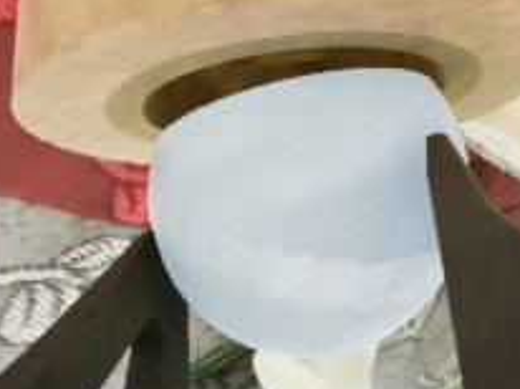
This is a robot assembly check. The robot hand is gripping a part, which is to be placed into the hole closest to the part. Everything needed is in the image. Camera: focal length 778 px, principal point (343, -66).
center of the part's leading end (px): (299, 120)
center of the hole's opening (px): (298, 101)
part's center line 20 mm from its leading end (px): (319, 222)
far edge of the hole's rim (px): (302, 138)
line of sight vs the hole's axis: 73°
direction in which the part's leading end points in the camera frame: [-0.22, -0.86, 0.46]
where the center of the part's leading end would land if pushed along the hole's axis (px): (297, 100)

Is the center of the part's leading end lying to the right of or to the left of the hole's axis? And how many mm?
0.3 mm left

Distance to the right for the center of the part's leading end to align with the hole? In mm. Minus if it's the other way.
0.3

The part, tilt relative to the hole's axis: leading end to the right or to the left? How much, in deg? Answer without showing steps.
6° left

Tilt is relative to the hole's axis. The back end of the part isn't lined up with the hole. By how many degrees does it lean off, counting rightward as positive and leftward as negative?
+6°
